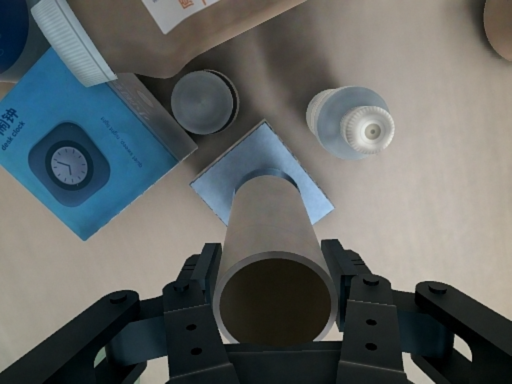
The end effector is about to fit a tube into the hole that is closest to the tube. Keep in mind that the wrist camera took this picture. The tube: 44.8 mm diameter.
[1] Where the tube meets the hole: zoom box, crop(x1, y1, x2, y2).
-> crop(170, 140, 370, 340)
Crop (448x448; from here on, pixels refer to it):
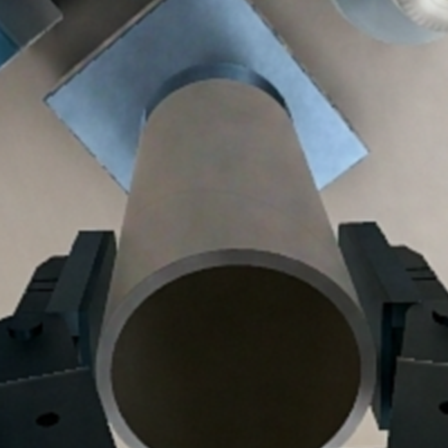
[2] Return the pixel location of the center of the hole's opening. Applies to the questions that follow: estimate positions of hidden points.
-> (216, 138)
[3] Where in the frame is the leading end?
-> (218, 156)
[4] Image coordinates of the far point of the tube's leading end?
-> (222, 229)
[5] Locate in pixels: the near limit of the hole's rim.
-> (212, 62)
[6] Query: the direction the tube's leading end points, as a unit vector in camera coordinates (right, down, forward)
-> [0.00, -0.31, 0.95]
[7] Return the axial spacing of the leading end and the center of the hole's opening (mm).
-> 15
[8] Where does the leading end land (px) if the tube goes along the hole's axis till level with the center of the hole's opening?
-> (217, 141)
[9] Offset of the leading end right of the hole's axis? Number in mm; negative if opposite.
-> 0
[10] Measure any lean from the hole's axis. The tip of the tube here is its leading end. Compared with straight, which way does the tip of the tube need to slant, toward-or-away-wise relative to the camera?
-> Away from the camera
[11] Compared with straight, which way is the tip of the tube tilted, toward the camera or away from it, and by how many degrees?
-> Toward the camera, 3°
